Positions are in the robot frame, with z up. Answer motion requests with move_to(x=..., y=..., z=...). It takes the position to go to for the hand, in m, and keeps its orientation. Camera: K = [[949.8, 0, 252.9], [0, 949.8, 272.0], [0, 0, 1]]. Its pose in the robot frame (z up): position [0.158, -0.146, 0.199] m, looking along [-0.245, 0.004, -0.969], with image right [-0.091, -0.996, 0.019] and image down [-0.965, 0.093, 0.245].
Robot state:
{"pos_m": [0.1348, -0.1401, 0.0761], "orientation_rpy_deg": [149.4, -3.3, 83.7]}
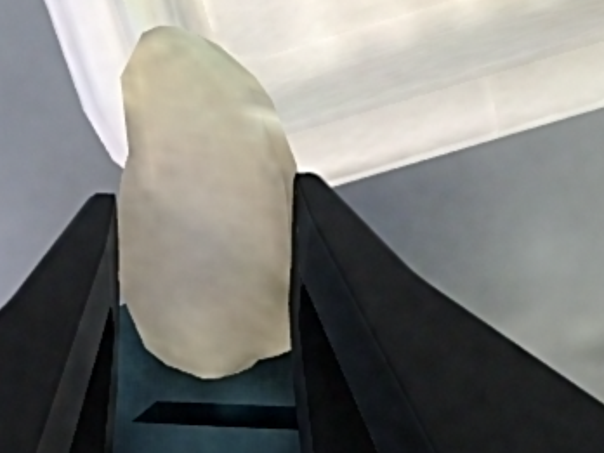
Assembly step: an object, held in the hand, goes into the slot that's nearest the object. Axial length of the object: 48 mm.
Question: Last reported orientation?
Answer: [149.4, -3.3, 83.7]
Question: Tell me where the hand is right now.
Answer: [0.1348, -0.1401, 0.0761]
